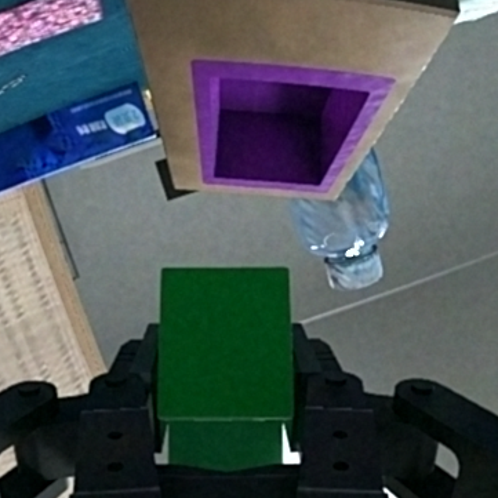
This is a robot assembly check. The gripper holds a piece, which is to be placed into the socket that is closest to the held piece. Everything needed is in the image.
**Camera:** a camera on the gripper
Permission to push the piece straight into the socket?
No. Swing the piece's rear end 5 degrees left and 7 degrees to the far side, pivoting on its leading end. Move the piece 12.1 mm right and 19.1 mm to the near side. Then slide it straight in.
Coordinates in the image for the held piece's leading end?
[224, 298]
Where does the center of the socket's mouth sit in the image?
[277, 142]
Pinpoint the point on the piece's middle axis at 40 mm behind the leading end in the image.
[225, 436]
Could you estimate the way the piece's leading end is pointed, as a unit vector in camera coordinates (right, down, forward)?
[0.00, -0.95, 0.30]
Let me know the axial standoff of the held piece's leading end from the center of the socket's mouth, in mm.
41.5 mm
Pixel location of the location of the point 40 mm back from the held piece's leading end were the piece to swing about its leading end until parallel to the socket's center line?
[214, 434]
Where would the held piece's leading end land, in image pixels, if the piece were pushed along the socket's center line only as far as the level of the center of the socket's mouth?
[234, 164]
